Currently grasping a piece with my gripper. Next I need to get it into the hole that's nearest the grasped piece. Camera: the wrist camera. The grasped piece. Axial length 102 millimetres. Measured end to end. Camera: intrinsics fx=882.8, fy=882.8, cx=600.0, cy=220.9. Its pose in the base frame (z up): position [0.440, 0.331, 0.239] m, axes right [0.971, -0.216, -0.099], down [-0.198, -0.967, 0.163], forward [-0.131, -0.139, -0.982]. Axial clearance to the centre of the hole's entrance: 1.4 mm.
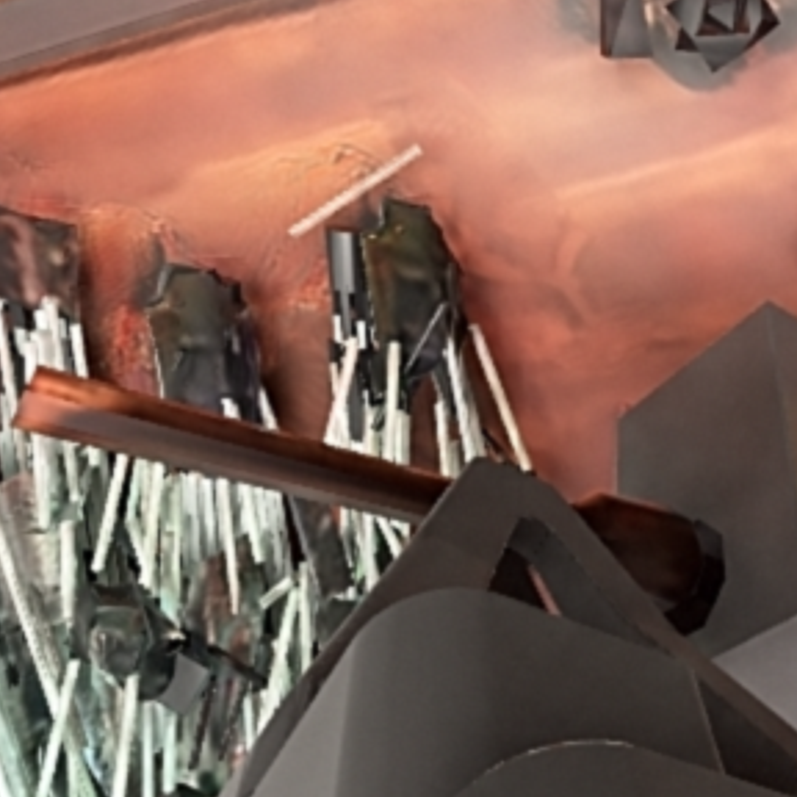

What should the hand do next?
Swing the piece's back end 7° toward the top of the picture and 3° to the far side, pivoting on its leading end. Shift the piece 1.8 mm toward the bottom of the picture. Then push it straight in.
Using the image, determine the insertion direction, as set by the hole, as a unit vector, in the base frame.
[0.63, -0.68, -0.36]
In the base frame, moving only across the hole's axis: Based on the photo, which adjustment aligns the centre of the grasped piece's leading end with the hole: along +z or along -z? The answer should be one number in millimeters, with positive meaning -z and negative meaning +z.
-1.3
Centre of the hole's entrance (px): [686, 578]
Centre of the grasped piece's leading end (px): [681, 565]
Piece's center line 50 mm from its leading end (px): [418, 496]
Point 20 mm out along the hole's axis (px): [592, 538]
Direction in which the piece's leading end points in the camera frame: [0.81, 0.37, 0.45]
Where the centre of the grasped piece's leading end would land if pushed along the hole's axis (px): [688, 567]
